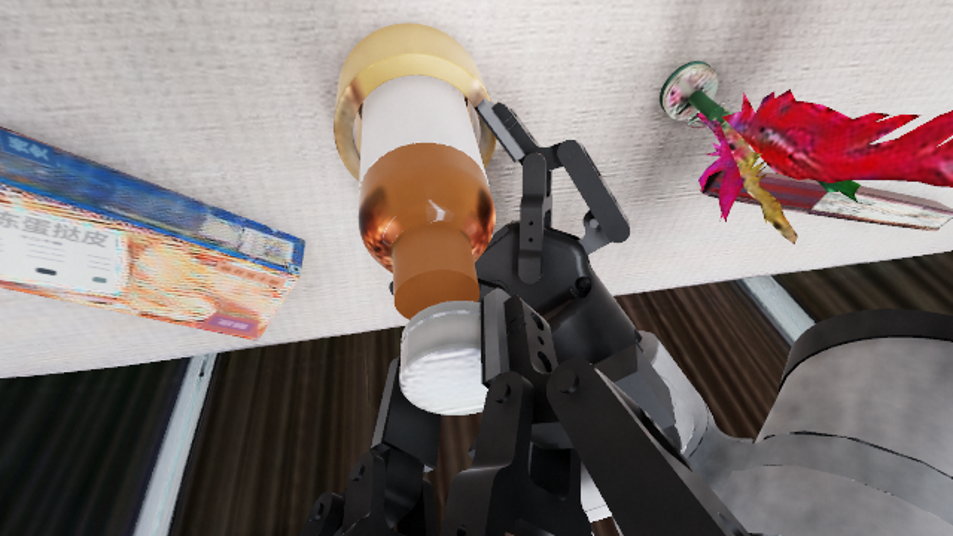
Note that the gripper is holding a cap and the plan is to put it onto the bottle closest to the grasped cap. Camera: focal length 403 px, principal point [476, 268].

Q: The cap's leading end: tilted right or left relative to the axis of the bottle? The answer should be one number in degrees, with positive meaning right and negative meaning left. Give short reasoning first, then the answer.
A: Leading end at [458, 339]
10 mm back along its center line: [459, 362]
If it were straight, that would be at [462, 363]
The difference has a component of 2.9 px left
At about 2.89 px/mm, that's 2.9 / 2.89 = 1.0 mm
Its back end leans asin(1.0 / 10) = 6° that way, so its leading end points right
So: 6

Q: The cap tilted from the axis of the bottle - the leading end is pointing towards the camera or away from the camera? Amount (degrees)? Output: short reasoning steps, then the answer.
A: If it were straight, the cap would be seen about 58° from end-on
It's seen about 51° from end-on
Its back end leans 58 - 51 = 7° towards the camera, so its leading end points away from the camera
So: away, 7 degrees

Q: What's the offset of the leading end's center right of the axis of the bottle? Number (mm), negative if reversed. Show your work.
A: Leading end at [458, 339], bottle at [437, 298]
Gap along the axis ≈ 20.0 mm
Pushed straight on, it lands at [451, 296]
Its miss has a component of 13.8 px right
Scale that way ≈ 2.53 px/mm
Offset = 13.8 / 2.53 = 5.5 mm
So: 5.5
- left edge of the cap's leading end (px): [402, 344]
